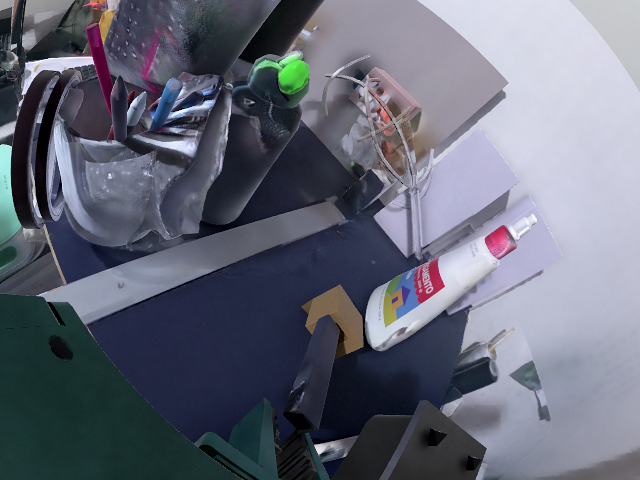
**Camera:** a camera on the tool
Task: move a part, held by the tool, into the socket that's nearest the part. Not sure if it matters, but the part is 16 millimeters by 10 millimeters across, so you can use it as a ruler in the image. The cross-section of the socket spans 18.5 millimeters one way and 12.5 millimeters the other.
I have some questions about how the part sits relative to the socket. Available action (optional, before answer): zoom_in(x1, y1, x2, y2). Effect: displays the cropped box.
zoom_in(260, 270, 370, 380)
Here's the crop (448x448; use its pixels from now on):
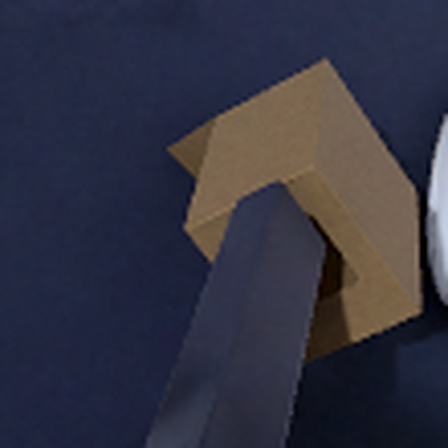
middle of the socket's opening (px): [305, 259]
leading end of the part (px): [281, 222]
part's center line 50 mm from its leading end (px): [231, 399]
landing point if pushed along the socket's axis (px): [282, 217]
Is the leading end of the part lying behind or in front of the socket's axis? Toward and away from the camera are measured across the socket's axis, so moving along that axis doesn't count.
in front
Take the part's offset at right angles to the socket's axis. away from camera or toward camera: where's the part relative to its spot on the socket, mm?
toward camera, 8.6 mm
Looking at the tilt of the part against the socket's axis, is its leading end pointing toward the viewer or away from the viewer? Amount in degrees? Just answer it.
away, 3.1 degrees
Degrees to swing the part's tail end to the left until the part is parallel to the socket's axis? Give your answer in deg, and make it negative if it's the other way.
-3.5
